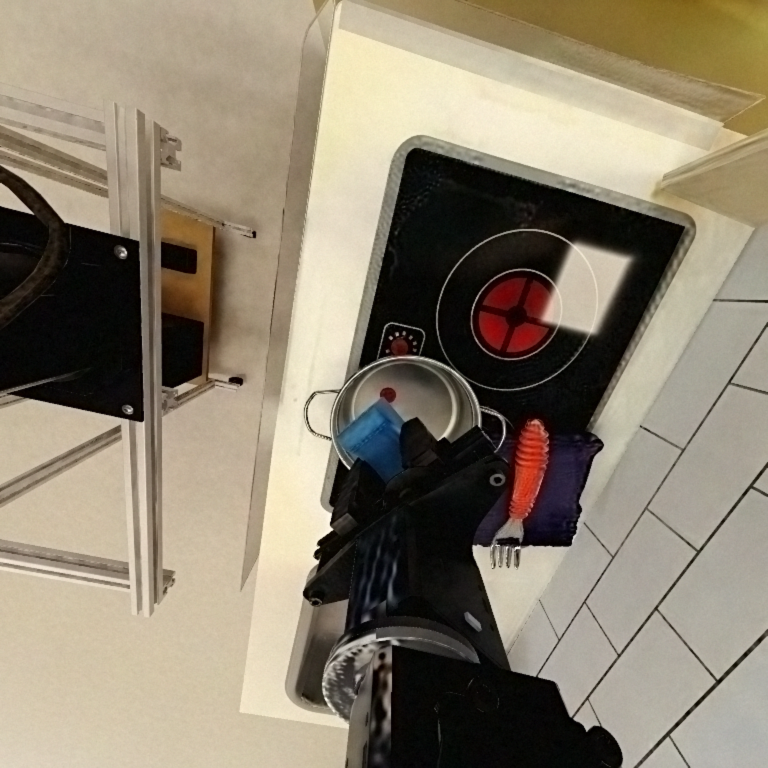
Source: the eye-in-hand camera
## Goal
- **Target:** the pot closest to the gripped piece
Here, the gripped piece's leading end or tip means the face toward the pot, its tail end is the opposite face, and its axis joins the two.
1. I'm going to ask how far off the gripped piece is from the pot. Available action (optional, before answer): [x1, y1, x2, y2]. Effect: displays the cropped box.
[240, 250, 500, 510]
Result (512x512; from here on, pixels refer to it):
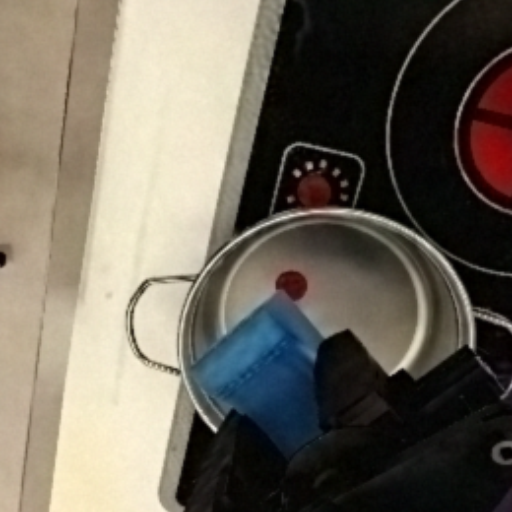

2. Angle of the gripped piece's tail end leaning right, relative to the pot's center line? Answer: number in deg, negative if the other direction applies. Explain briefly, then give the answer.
Leading end at [310, 389]
20 mm back along its center line: [302, 414]
If it were straight, that would be at [313, 426]
The difference has a component of 9.5 px left
At about 3.53 px/mm, that's 9.5 / 3.53 = 2.7 mm
Its tail end leans asin(2.7 / 20) = 8° that way, so its leading end points right
=> -8

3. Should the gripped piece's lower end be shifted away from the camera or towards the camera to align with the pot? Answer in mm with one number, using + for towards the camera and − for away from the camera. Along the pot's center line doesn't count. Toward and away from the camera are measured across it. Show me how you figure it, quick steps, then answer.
Leading end at [310, 389], pot at [326, 353]
Gap along the axis ≈ 12.4 mm
Pushed straight in, it lands at [309, 370]
Its miss has a component of 15.7 px away from the camera
Scale that way ≈ 2.66 px/mm
Offset = 15.7 / 2.66 = 5.9 mm
=> 5.9

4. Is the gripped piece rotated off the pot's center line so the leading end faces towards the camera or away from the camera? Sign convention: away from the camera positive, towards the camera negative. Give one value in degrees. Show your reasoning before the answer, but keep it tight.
Leading end at [310, 389]
20 mm back along its center line: [302, 414]
If it were straight, that would be at [313, 426]
The difference has a component of 11.6 px towards the camera
At about 3.05 px/mm, that's 11.6 / 3.05 = 3.8 mm
Its tail end leans asin(3.8 / 20) = 11° that way, so its leading end points away from the camera
=> 11

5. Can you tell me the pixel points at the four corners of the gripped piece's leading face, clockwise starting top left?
[214, 342], [281, 286], [410, 438], [338, 489]

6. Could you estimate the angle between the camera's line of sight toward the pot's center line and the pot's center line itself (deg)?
27°

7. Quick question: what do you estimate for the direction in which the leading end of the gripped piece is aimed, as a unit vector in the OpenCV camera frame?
[0.16, -0.14, 0.98]

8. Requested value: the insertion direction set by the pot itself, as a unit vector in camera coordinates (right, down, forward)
[0.01, -0.31, 0.95]
